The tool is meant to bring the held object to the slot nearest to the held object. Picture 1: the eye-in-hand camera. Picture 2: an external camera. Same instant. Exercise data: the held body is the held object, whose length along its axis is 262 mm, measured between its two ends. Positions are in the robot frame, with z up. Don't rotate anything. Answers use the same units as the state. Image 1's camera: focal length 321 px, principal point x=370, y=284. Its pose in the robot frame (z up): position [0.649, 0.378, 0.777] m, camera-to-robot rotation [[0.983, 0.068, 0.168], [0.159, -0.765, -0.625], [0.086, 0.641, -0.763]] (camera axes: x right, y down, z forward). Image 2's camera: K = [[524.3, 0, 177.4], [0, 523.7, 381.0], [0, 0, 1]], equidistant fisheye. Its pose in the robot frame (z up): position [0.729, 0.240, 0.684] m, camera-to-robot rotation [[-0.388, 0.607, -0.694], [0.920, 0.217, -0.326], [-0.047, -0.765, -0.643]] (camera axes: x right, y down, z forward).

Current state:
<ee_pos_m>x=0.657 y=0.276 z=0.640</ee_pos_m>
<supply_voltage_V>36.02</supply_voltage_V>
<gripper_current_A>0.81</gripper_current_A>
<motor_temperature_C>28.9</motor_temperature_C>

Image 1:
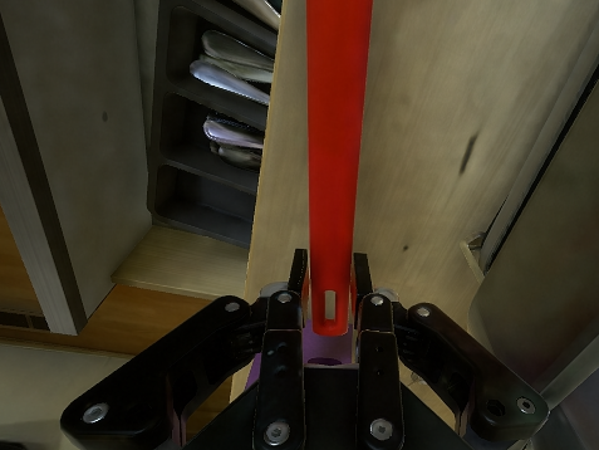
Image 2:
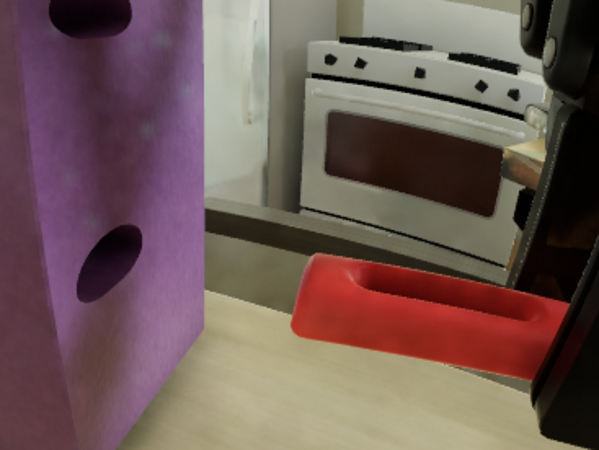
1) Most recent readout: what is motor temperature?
28.9 C
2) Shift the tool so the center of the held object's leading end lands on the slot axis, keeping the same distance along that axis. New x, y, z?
x=0.656 y=0.276 z=0.639
